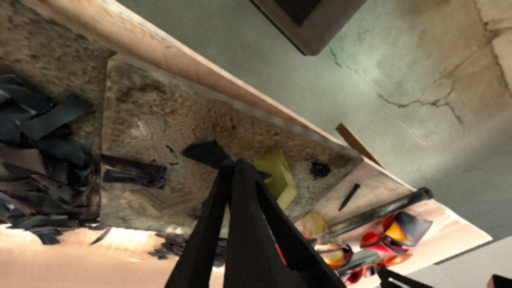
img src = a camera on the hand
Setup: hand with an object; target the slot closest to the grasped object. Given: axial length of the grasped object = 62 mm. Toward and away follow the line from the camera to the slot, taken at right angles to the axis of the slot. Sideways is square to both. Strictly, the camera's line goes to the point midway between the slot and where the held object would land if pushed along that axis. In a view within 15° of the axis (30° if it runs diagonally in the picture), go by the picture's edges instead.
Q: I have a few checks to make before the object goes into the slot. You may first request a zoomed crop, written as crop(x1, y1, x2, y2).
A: crop(180, 140, 290, 250)
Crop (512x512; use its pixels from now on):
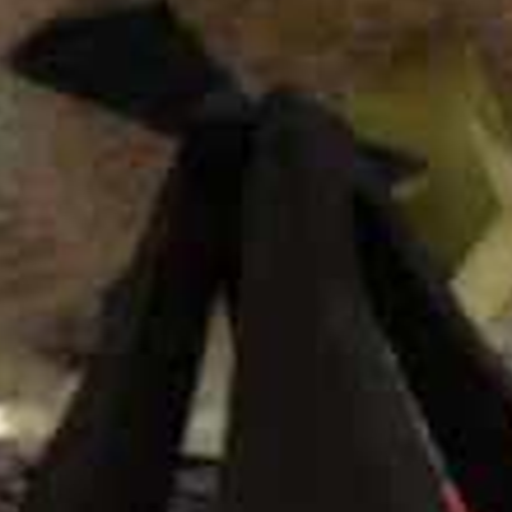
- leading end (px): [379, 191]
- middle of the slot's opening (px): [388, 196]
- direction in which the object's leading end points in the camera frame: [0.56, 0.43, 0.71]
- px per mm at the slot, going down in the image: 6.5
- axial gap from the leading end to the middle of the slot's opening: 3 mm
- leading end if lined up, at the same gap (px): [381, 192]
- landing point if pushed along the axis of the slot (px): [386, 194]
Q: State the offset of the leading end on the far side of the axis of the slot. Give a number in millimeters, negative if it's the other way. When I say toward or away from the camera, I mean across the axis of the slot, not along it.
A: 0
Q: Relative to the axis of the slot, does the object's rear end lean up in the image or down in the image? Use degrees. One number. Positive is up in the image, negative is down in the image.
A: 0.7
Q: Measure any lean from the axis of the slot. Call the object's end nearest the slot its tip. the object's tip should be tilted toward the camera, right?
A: no
